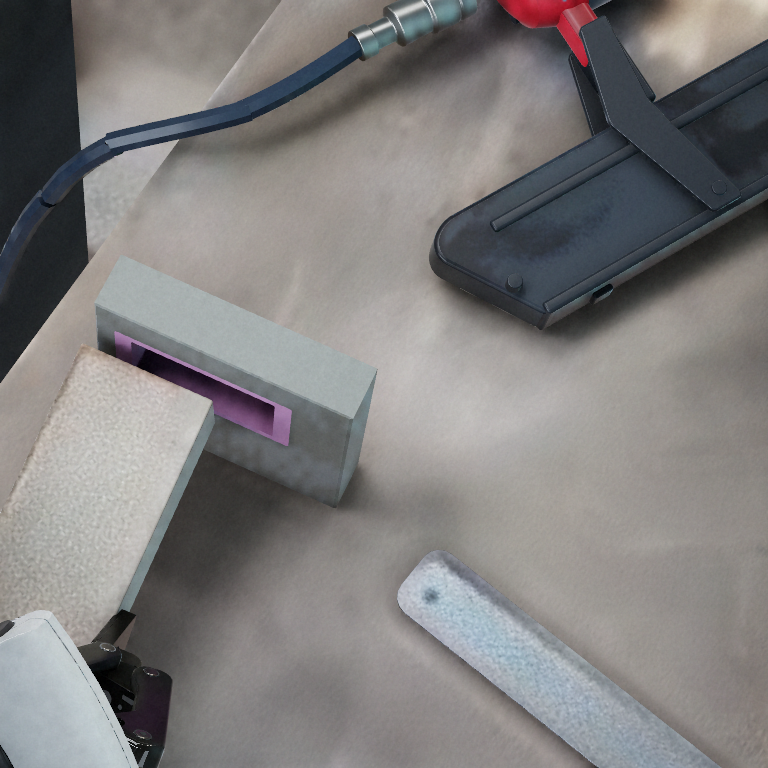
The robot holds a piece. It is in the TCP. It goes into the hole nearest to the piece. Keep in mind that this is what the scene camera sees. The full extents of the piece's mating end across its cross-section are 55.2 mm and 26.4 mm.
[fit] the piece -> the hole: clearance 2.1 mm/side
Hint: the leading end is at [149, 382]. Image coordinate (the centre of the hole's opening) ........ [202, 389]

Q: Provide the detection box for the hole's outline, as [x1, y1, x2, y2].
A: [131, 341, 275, 436]

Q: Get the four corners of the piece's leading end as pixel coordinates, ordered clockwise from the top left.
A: [81, 342], [214, 400], [215, 422], [86, 365]

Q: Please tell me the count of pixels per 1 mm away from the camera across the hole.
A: 0.9

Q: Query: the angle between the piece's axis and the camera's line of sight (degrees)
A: 74°

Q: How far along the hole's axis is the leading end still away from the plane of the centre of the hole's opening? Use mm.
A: 5.4 mm

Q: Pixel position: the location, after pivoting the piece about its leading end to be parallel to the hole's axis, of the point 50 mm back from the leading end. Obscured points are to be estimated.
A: [89, 494]

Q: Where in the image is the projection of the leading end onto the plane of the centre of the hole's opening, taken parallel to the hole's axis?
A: [155, 370]

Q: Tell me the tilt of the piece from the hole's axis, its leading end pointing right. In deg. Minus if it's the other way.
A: -1

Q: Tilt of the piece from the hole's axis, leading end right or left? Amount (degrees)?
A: left, 1°

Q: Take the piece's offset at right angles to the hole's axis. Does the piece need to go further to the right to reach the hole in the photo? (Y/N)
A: Y

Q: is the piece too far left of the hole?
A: yes

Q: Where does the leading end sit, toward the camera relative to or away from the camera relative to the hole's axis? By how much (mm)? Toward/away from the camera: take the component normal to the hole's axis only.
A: away, 5.5 mm

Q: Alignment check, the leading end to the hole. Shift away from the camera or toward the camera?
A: toward

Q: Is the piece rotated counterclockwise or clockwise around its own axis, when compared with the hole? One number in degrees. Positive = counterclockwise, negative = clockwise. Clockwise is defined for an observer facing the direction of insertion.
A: 0

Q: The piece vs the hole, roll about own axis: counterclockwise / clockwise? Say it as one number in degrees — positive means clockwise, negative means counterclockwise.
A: 0

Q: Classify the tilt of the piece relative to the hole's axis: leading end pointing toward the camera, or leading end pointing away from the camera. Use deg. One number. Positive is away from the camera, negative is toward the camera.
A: -4

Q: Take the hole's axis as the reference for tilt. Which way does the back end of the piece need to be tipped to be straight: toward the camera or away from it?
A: The back end needs to be tipped toward the camera.
